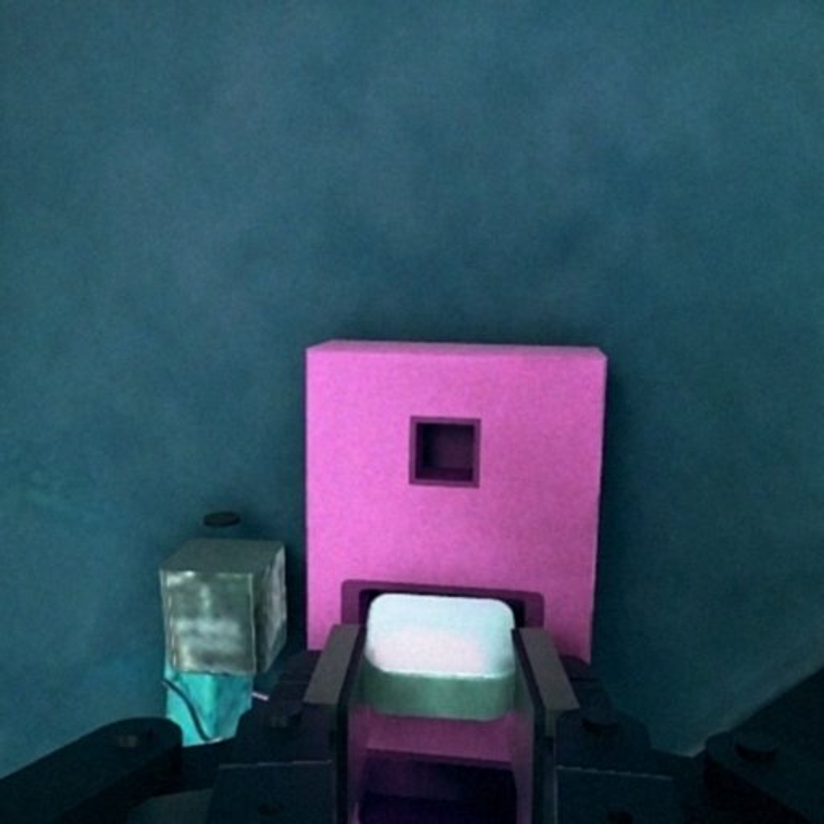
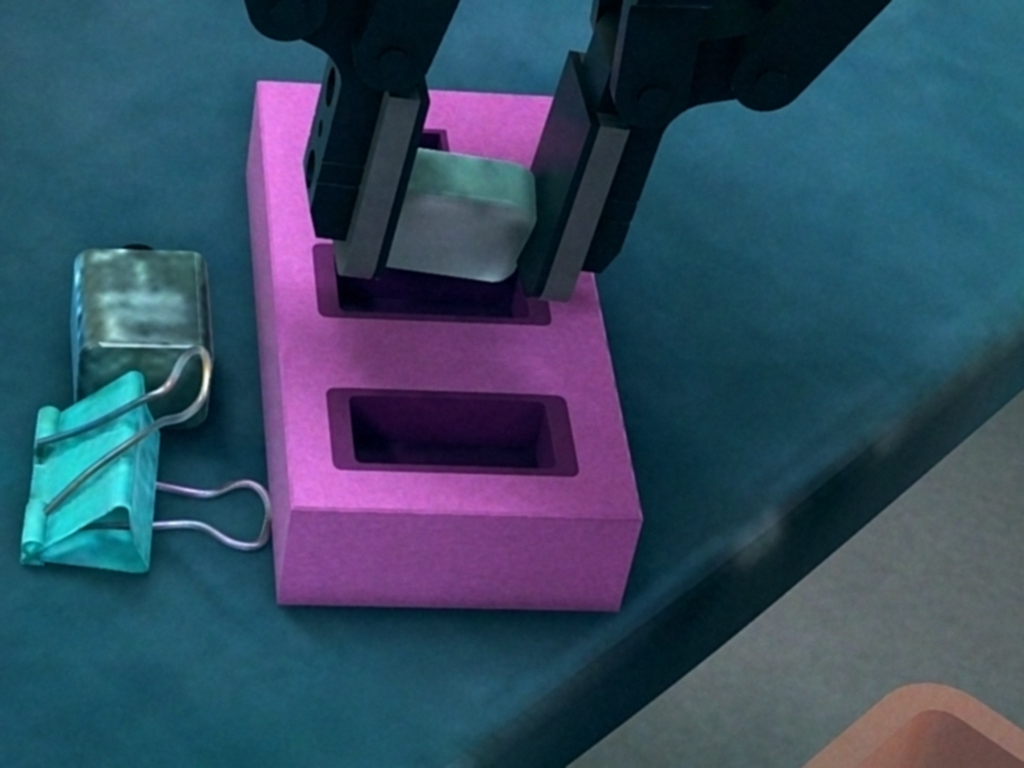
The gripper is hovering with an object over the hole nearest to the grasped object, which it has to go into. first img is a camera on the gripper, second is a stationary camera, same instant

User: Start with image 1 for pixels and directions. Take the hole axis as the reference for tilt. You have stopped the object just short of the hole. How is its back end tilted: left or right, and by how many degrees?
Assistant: Right, 8.0°
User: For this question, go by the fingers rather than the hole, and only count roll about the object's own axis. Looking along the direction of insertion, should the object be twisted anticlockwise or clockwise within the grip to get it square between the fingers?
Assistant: anticlockwise
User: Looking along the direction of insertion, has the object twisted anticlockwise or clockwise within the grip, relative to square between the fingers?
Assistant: clockwise
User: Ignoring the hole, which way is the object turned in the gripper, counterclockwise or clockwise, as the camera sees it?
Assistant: It's turned clockwise in the gripper.
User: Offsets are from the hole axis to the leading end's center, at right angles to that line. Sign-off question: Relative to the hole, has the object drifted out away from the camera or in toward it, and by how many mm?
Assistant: In toward the camera, 4.4 mm
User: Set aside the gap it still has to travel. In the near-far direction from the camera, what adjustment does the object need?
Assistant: Move it farther from the camera.
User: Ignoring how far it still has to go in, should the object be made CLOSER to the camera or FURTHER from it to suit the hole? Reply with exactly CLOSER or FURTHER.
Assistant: FURTHER
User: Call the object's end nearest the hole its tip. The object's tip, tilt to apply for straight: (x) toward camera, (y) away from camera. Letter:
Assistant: y
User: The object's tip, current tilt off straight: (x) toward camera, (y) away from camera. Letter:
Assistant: x
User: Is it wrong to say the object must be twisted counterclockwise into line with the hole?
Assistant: No
